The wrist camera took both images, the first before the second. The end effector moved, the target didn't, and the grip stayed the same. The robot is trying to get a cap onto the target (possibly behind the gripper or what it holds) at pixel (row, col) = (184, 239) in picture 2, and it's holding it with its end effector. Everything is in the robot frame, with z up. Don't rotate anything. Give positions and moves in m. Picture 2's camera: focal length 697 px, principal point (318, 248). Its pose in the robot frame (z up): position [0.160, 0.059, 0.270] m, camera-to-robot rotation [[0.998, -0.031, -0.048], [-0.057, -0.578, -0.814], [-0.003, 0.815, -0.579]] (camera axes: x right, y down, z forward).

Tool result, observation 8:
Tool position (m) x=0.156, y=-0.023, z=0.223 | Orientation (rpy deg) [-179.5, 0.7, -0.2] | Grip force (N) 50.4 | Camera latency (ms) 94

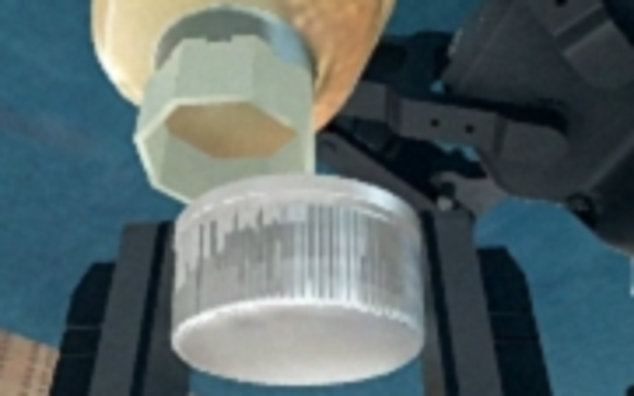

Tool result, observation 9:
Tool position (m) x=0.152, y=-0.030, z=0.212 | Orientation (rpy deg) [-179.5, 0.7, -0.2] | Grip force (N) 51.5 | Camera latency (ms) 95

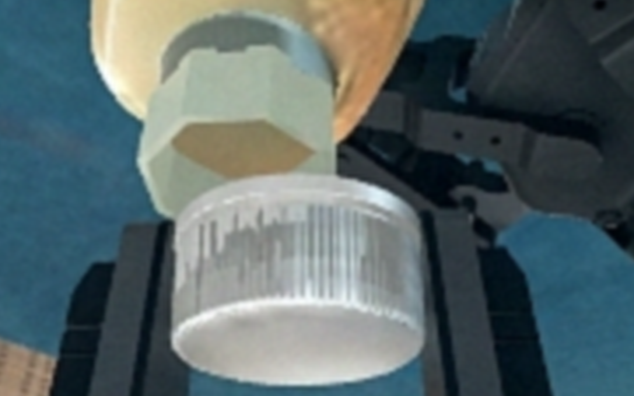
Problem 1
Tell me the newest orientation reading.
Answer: [-179.5, 0.7, -0.2]
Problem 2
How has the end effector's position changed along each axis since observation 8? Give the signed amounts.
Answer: x=-0.004, y=-0.007, z=-0.011
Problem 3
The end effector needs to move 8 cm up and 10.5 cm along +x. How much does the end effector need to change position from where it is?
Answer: x=0.105, y=0.000, z=0.080
